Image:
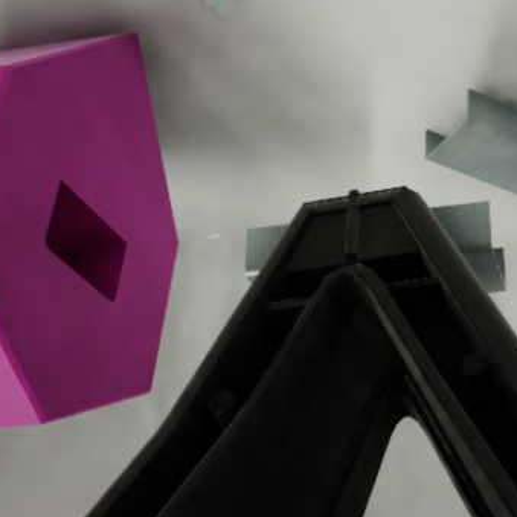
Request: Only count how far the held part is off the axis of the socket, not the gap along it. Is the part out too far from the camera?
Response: No
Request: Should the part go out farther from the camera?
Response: Yes
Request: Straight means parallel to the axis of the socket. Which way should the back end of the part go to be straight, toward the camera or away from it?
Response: Toward the camera, by 5°.
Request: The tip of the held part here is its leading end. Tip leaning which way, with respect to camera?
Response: Toward the camera.
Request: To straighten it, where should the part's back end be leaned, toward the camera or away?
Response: It should be leaned toward the camera.
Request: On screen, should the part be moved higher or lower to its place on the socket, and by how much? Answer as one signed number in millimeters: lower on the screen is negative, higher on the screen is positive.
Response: +5.9 mm
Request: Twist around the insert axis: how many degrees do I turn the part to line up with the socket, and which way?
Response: 5°, clockwise
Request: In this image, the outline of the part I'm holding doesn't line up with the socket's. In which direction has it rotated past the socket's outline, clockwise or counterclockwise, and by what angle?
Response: Counterclockwise, 5°.
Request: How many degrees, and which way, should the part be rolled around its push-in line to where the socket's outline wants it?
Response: 5° clockwise.
